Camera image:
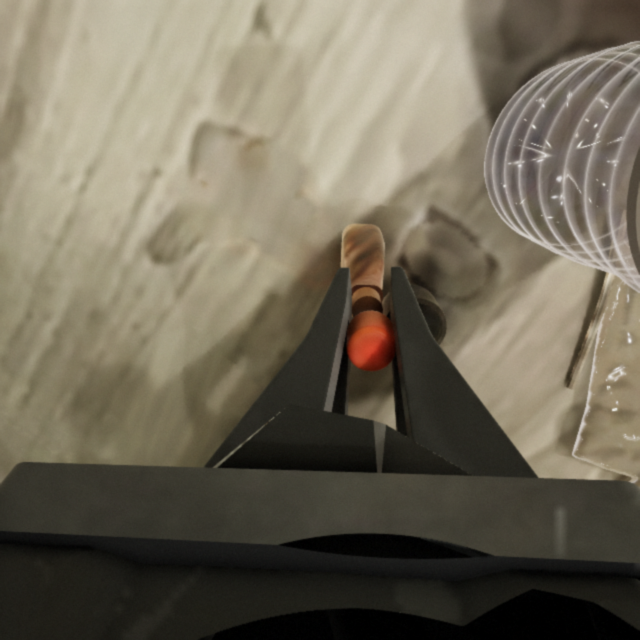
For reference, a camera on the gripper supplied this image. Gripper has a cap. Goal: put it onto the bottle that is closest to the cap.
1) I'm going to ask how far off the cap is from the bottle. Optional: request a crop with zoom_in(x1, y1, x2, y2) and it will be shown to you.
zoom_in(330, 270, 430, 370)
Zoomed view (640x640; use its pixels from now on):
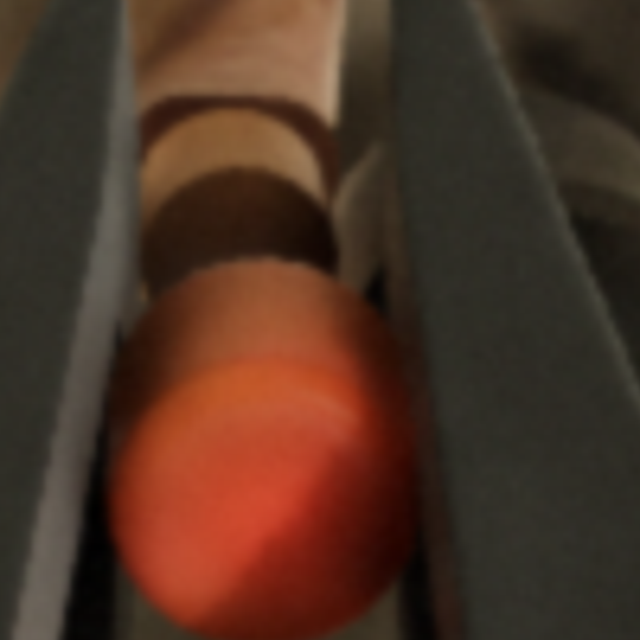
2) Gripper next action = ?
Swing the cap's rear end 3° to the right, pivoting on its leading end. Then guide it straight on.
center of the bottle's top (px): (239, 261)
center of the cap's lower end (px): (260, 394)
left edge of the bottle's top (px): (140, 278)
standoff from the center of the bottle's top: 16.8 mm
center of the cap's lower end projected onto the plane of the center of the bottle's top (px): (238, 261)
